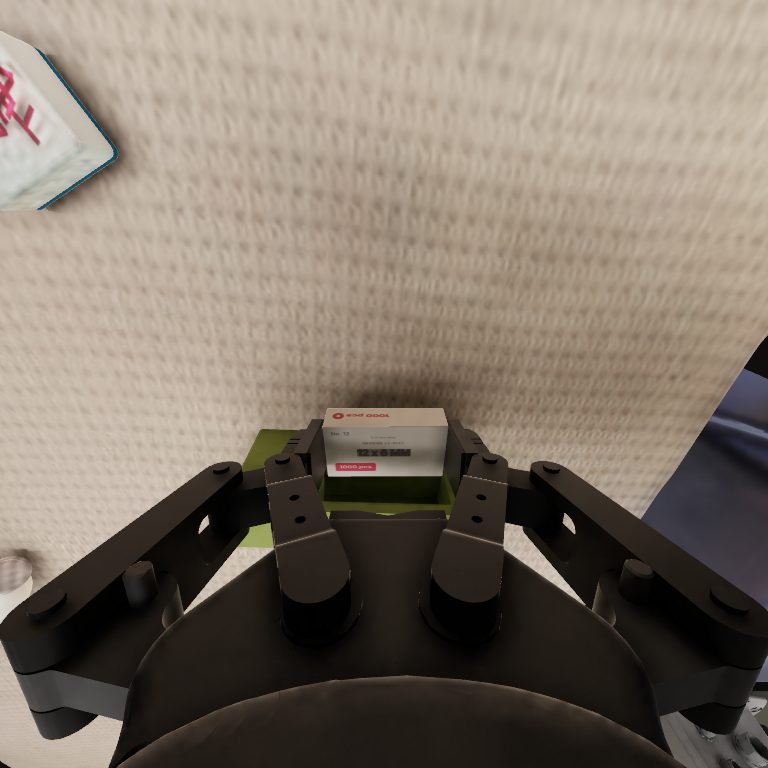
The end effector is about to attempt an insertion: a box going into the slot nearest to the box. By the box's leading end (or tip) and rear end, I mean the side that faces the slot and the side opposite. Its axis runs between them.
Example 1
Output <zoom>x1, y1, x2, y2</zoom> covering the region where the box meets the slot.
<zoom>240, 340, 490, 590</zoom>
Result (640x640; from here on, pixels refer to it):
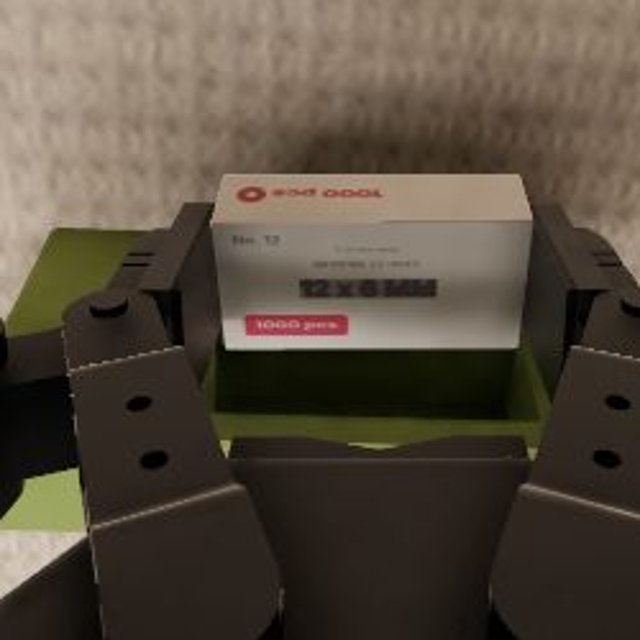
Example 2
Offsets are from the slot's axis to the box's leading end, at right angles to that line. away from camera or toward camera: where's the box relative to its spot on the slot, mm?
away from camera, 10 mm
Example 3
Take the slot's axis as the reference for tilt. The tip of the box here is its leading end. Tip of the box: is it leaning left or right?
Right.
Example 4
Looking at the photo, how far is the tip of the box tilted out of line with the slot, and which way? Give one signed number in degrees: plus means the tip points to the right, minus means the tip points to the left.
4.1°
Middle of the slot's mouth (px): [370, 373]
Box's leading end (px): [371, 322]
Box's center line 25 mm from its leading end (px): [371, 218]
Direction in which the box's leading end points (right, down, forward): [0.00, 0.87, 0.49]
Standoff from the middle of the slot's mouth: 3 mm
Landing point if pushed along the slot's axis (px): [370, 334]
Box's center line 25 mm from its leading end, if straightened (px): [381, 218]
